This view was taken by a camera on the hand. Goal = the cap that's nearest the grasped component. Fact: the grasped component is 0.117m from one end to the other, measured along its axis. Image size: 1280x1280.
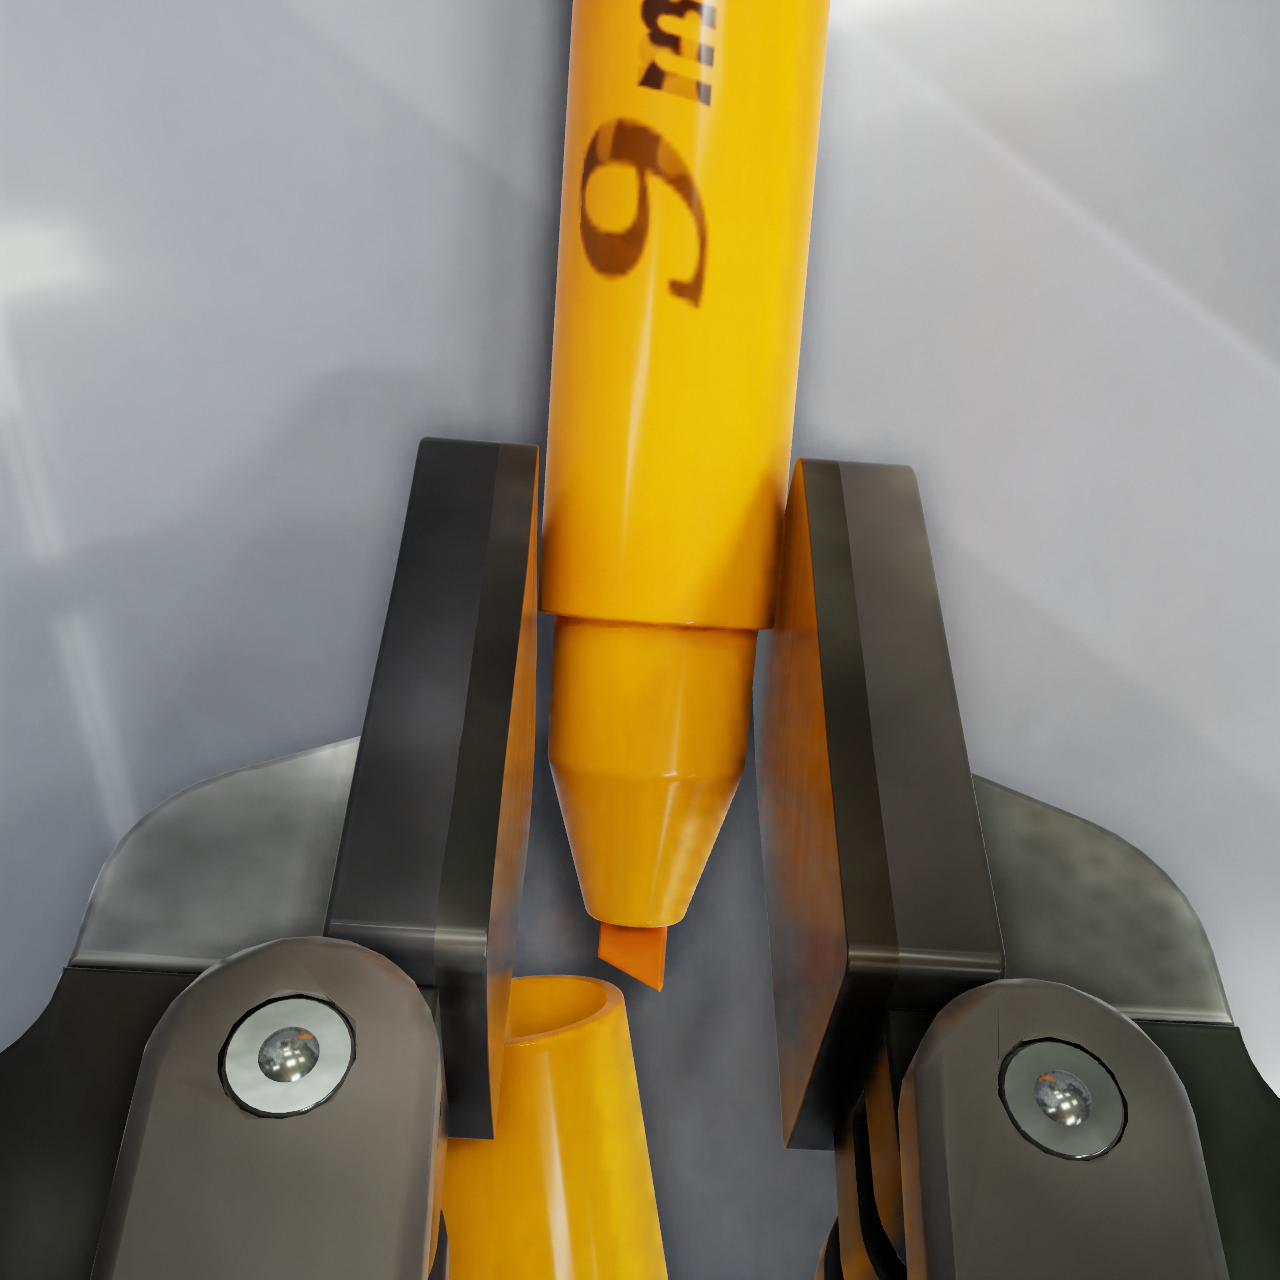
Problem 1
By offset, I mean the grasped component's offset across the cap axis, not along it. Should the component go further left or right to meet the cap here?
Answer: left
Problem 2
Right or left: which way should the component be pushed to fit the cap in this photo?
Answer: It should be pushed to the left.
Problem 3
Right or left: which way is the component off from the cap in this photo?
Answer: It's off to the right.
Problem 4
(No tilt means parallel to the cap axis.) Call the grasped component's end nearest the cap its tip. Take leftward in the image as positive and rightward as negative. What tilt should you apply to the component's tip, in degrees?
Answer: -10°
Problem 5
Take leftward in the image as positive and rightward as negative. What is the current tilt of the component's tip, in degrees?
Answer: 10°
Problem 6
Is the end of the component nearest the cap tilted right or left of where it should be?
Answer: left
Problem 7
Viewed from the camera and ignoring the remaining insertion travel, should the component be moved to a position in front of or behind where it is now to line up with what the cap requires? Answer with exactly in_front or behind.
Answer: behind
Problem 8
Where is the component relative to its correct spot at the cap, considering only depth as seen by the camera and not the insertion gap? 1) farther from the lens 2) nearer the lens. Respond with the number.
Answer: 2
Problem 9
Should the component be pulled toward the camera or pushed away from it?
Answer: pushed
